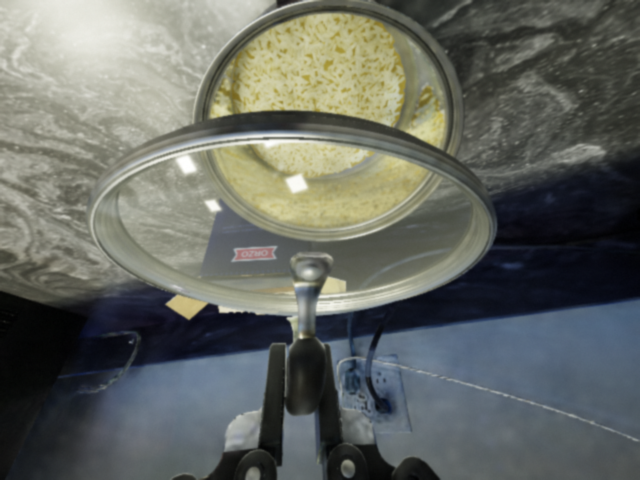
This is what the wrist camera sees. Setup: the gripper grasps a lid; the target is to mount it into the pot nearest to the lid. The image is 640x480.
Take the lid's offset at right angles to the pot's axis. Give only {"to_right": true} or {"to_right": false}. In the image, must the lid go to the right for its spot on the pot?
{"to_right": true}
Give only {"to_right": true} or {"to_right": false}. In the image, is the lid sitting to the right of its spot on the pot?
{"to_right": false}
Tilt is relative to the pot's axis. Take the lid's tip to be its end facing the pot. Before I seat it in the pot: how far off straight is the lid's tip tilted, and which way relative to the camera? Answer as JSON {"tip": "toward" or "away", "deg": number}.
{"tip": "toward", "deg": 8}
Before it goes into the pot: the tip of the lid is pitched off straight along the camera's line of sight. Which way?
Toward the lens
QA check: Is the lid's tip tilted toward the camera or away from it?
The tip is tilted 8° toward the camera.
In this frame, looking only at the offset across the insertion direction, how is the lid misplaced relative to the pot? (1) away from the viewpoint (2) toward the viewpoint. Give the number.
2
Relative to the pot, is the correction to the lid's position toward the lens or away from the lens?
Away from the lens
